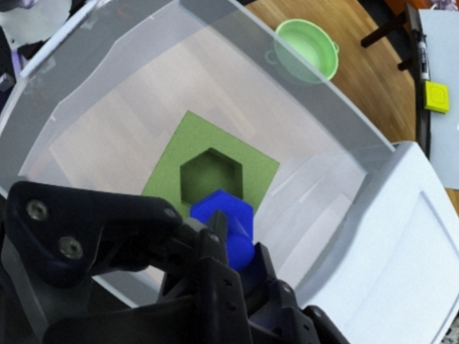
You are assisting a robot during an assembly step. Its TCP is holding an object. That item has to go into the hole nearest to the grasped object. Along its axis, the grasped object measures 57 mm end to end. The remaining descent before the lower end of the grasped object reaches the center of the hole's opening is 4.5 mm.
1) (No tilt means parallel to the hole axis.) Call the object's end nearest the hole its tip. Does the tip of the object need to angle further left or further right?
Further left
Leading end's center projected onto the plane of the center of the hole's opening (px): [219, 220]
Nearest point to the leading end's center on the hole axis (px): [212, 183]

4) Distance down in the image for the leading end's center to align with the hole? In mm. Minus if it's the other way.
-28
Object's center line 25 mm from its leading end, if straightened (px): [227, 229]
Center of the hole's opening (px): [212, 183]

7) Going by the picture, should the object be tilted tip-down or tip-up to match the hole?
tip-down
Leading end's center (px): [220, 221]
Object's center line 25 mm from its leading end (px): [225, 233]
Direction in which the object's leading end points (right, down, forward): [-0.20, -0.03, 0.98]
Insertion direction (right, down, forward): [-0.25, 0.08, 0.97]
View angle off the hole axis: 8°
